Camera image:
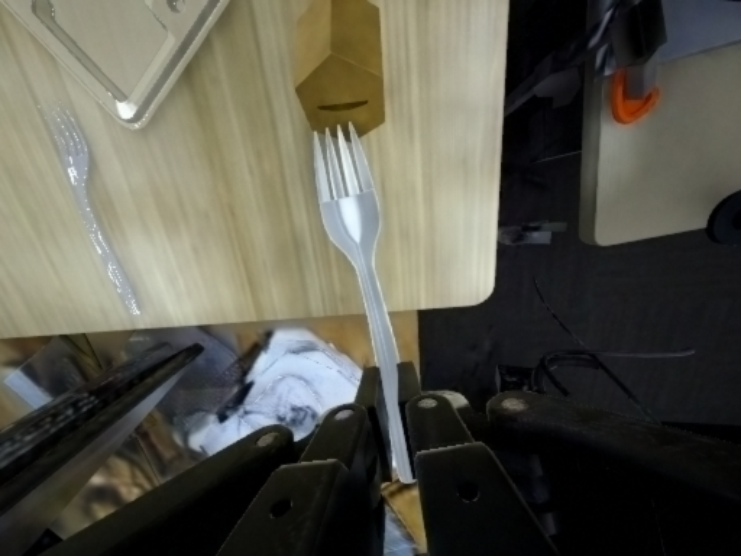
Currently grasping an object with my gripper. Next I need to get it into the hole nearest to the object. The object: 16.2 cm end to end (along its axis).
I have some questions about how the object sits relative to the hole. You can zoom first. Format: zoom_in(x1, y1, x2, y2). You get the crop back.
zoom_in(220, 70, 450, 300)
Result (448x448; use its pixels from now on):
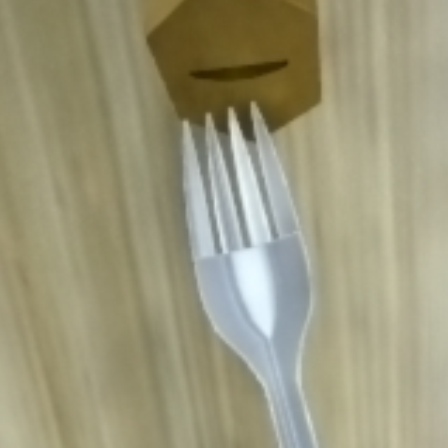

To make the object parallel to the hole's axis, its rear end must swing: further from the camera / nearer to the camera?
Nearer

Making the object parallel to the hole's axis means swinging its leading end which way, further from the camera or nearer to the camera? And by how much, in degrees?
6° further
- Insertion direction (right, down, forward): [-0.03, -0.98, 0.21]
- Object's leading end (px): [218, 109]

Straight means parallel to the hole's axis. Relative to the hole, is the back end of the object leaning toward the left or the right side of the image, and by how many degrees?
Toward the right side, 12 degrees

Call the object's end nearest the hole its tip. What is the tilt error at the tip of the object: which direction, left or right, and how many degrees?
Left, 12°
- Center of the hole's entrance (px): [239, 73]
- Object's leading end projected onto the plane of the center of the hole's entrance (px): [218, 94]

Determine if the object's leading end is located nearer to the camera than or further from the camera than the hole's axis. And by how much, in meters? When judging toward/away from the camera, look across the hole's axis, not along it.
0.006 m further

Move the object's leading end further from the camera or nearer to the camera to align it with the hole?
Nearer
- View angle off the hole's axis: 41°
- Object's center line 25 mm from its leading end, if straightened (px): [218, 199]
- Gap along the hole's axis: 0.004 m
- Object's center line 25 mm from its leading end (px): [239, 205]
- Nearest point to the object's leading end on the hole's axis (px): [240, 89]

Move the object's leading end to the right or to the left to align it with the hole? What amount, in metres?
0.005 m right

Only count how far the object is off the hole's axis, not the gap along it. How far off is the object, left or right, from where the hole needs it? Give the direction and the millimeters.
5 mm left
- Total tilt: 13°
